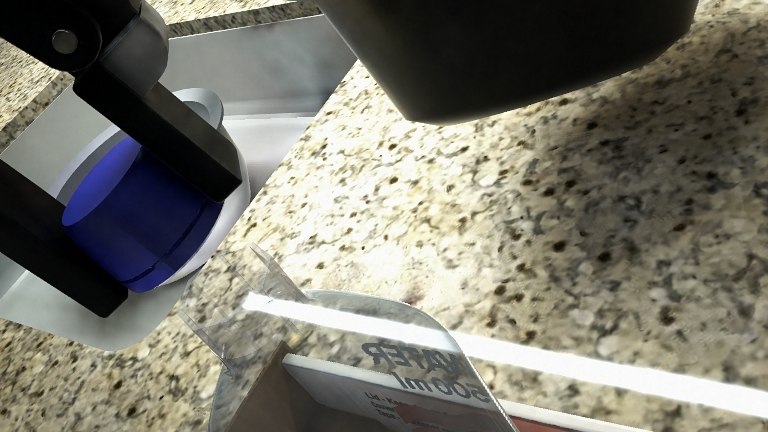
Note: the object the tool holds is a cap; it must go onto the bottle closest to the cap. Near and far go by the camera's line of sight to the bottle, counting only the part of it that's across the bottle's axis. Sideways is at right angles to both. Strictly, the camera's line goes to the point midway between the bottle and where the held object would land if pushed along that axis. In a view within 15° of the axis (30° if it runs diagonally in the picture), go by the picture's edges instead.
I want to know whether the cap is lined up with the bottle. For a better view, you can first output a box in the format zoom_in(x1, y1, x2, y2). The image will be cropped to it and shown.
zoom_in(60, 150, 310, 400)
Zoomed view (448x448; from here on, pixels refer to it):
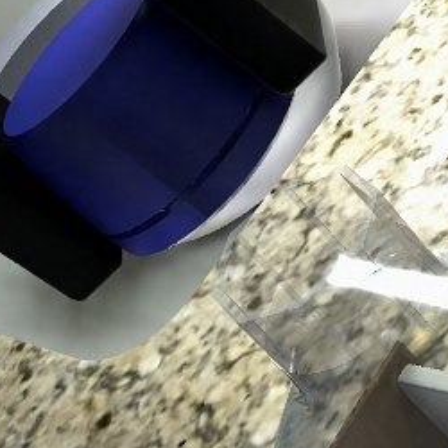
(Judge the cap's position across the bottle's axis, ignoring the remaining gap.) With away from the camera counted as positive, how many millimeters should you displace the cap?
-5 mm
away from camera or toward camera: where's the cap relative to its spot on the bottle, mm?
away from camera, 5 mm
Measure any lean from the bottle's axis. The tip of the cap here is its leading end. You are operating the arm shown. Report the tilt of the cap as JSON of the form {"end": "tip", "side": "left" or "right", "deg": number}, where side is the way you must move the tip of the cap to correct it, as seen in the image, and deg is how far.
{"end": "tip", "side": "left", "deg": 9}
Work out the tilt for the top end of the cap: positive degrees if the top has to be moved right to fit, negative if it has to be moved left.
+9°
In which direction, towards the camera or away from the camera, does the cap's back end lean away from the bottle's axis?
Away
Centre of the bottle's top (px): (292, 240)
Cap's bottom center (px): (214, 154)
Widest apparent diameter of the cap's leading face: 256 px
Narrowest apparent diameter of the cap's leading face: 88 px
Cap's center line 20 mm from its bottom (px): (86, 57)
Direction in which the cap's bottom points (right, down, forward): [0.63, 0.59, 0.51]
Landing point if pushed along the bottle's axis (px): (279, 224)
